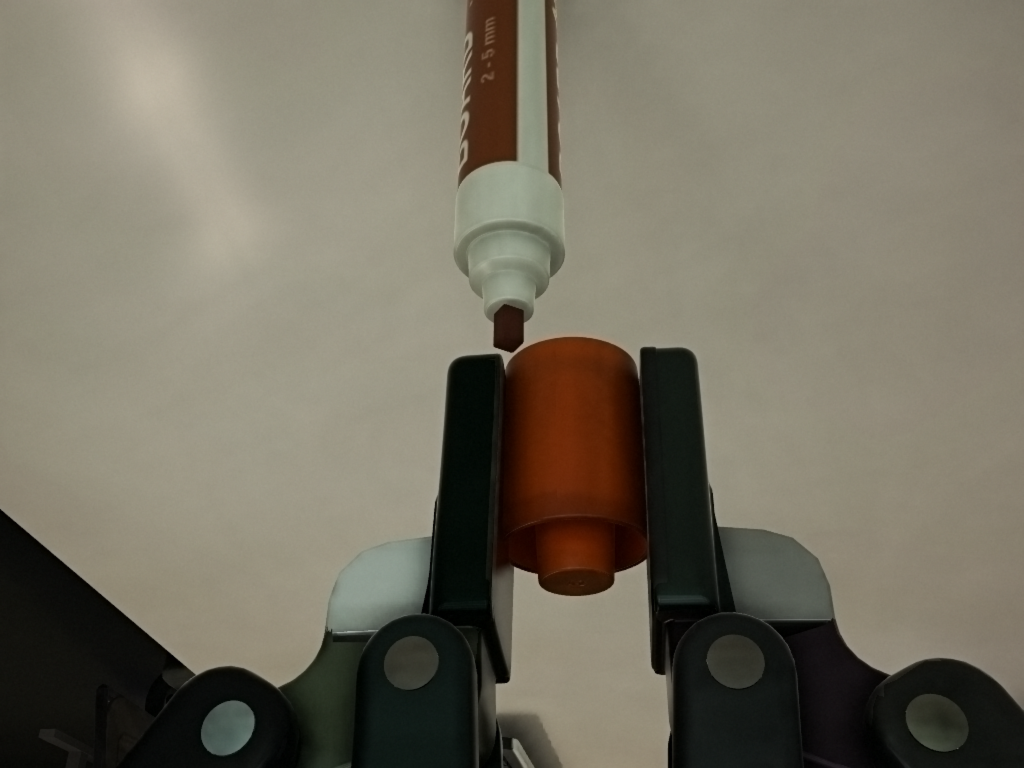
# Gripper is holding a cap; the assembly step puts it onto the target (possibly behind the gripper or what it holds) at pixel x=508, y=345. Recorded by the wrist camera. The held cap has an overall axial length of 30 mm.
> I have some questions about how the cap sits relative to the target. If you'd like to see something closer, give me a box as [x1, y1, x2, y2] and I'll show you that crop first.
[280, 180, 740, 640]
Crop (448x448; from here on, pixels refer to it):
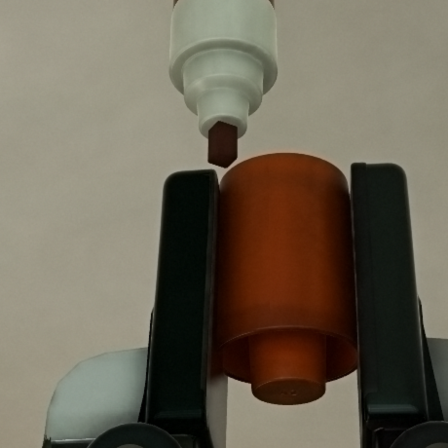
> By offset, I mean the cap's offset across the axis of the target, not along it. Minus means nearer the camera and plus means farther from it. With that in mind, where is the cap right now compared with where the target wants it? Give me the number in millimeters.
-9 mm
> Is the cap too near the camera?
Yes
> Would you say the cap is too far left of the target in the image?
No
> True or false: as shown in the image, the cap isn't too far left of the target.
True
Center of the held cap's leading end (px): (283, 187)
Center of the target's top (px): (222, 161)
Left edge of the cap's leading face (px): (218, 188)
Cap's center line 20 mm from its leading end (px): (286, 318)
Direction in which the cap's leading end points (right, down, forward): [0.01, -0.85, 0.53]
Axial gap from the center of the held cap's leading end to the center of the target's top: 11 mm
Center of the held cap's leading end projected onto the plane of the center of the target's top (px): (281, 125)
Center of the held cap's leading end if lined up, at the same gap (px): (222, 221)
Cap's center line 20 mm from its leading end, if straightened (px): (287, 318)
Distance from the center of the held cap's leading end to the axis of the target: 13 mm
